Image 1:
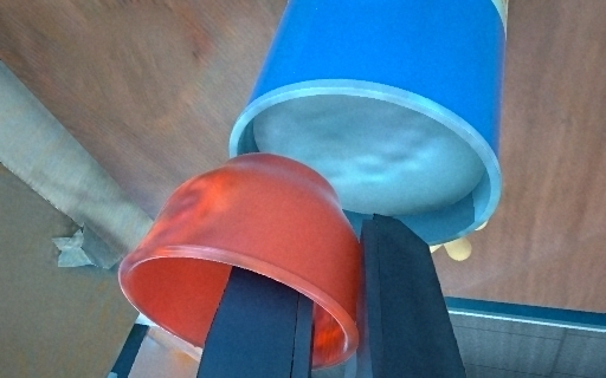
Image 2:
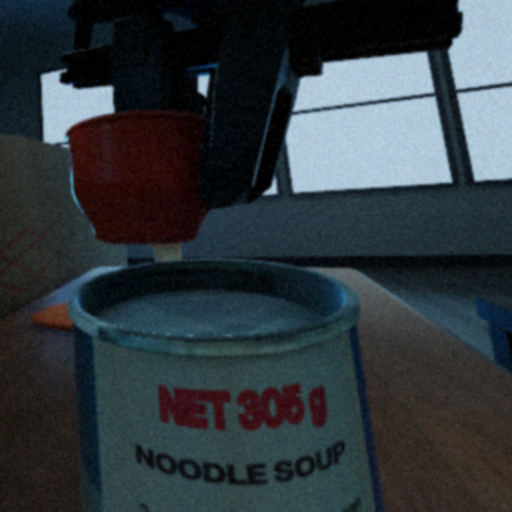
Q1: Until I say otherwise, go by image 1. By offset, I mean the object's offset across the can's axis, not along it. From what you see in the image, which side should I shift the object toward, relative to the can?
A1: The right
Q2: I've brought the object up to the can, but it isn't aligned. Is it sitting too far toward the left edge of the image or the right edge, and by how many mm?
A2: The left edge, 17 mm
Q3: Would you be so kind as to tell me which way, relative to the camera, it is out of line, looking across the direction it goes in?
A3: Toward the camera
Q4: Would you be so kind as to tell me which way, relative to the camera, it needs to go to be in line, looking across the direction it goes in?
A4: Away from the camera
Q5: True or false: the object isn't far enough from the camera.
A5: True
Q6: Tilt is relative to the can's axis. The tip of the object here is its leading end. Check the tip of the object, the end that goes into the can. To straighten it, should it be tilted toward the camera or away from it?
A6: Toward the camera
